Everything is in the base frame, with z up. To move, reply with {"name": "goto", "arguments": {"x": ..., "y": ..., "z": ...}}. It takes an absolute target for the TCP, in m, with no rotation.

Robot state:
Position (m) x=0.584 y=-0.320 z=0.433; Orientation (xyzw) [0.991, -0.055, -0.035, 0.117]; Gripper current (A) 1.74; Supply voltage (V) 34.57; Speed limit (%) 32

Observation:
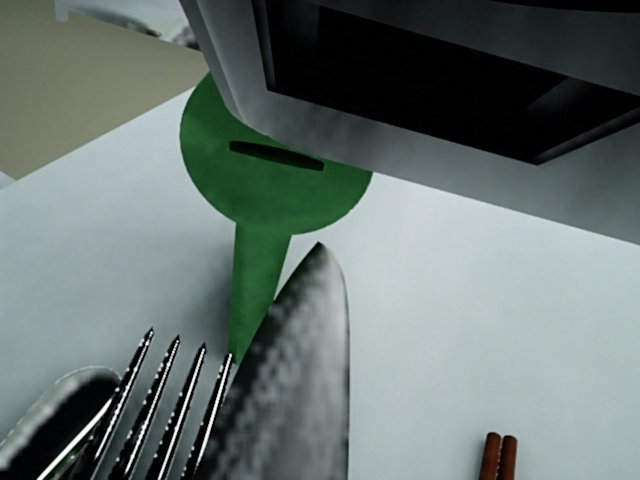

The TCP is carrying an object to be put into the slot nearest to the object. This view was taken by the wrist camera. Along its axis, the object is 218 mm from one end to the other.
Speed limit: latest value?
32%
